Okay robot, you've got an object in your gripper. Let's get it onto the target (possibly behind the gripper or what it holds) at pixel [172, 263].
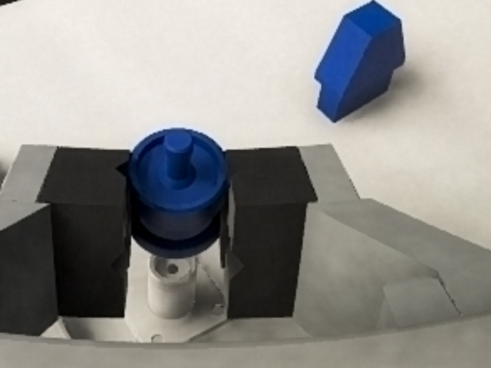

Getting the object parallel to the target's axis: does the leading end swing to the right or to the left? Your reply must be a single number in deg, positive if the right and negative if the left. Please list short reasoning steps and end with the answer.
Leading end at [175, 216]
20 mm back along its center line: [178, 146]
If it were straight, that would be at [178, 131]
The difference has a component of 1.0 px to the right
At about 8.12 px/mm, that's 1.0 / 8.12 = 0.1 mm
Its back end leans asin(0.1 / 20) = 0° that way
So: 0
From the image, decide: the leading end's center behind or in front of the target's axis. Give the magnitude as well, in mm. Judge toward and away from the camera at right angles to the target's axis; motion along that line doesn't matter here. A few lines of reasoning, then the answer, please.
Leading end at [175, 216], target at [172, 263]
Gap along the axis ≈ 17.9 mm
Pushed straight on, it lands at [173, 271]
Its miss has a component of 8.7 px toward the viewer
Scale that way ≈ 5.03 px/mm
Offset = 8.7 / 5.03 = 1.7 mm
So: 1.7 mm in front
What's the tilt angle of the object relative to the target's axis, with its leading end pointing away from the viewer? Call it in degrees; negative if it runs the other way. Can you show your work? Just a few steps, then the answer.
If it were straight, the object would be seen about 33° from end-on
It's seen about 26° from end-on
Its back end leans 33 - 26 = 7° toward the viewer, so its leading end points away from the viewer
So: 7
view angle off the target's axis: 29°
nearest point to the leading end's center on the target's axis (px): [174, 207]
